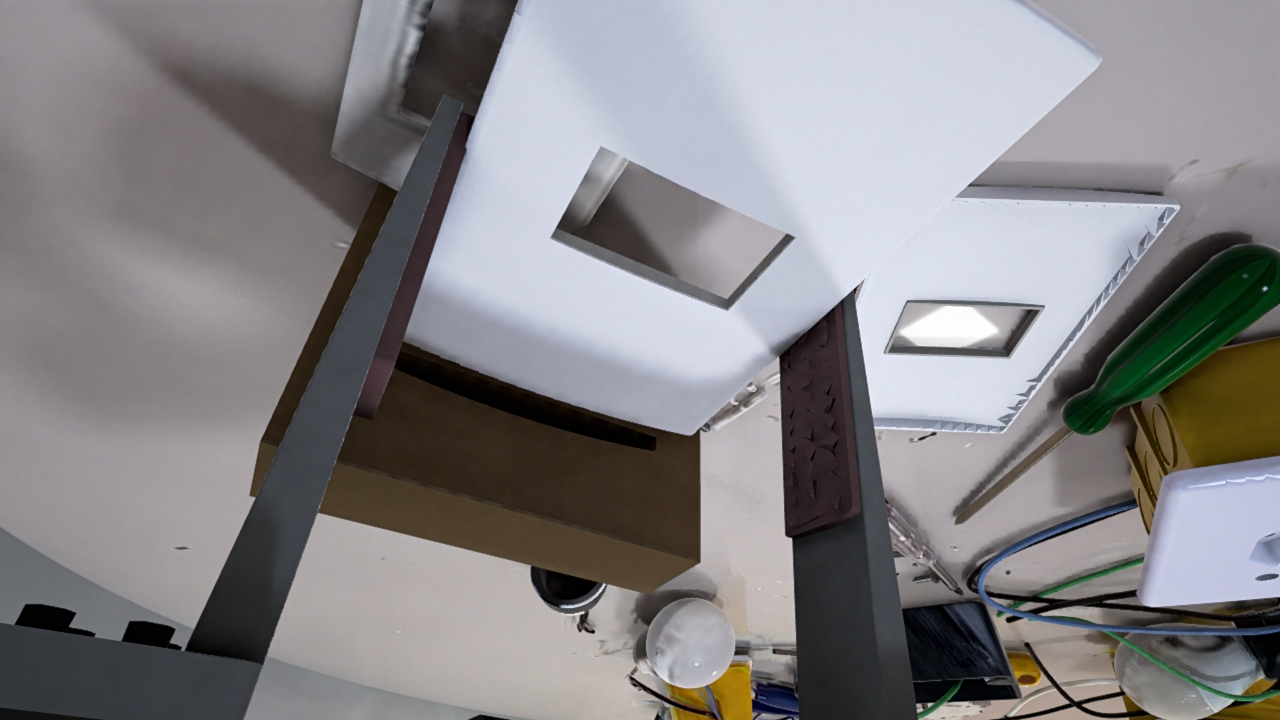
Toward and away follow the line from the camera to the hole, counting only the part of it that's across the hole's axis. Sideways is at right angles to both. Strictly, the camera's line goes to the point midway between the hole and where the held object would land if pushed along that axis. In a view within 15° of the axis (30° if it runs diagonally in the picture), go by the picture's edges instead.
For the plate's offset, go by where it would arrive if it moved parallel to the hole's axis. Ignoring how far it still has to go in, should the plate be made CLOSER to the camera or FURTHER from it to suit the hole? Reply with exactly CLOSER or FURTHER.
FURTHER

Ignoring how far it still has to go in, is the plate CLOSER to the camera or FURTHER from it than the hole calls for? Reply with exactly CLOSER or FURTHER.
CLOSER

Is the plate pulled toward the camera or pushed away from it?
pulled

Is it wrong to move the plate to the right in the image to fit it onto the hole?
Yes
